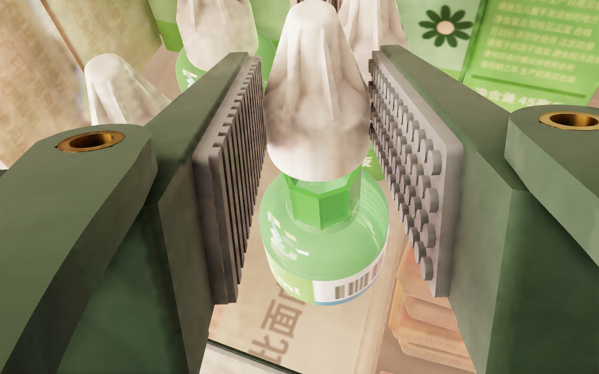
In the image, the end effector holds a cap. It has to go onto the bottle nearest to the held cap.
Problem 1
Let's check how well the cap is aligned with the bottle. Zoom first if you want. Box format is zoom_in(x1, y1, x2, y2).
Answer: zoom_in(170, 0, 440, 270)
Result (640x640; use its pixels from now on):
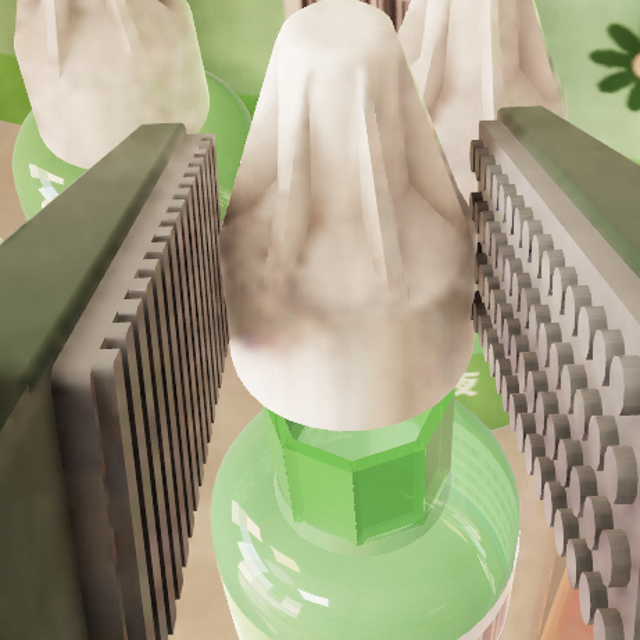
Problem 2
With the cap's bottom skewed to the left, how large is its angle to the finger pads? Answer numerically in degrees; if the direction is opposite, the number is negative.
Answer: -1
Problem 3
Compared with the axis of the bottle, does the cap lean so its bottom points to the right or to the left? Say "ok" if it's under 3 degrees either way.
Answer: ok
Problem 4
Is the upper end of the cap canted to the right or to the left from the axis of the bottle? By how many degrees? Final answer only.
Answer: right, 1 degree
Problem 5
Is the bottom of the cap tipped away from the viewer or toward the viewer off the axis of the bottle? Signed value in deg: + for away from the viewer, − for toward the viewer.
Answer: -5
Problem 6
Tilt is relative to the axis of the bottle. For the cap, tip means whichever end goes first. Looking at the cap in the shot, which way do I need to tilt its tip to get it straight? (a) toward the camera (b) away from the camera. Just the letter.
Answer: b
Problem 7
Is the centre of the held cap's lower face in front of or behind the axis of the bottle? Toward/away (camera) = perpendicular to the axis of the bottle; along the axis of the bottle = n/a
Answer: behind
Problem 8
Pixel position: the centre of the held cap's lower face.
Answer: (351, 338)
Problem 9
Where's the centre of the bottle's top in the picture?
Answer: (356, 389)
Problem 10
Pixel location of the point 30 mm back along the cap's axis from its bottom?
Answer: (340, 114)
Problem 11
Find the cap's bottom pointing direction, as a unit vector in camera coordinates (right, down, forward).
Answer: [0.06, 0.61, 0.79]
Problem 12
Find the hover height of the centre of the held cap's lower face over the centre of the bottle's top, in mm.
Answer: 2 mm
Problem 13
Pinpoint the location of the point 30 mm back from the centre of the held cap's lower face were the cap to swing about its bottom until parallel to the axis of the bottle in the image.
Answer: (338, 132)
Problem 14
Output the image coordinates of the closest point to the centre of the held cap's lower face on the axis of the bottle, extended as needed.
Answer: (355, 376)
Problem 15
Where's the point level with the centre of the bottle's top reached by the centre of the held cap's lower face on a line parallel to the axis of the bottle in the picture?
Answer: (352, 351)
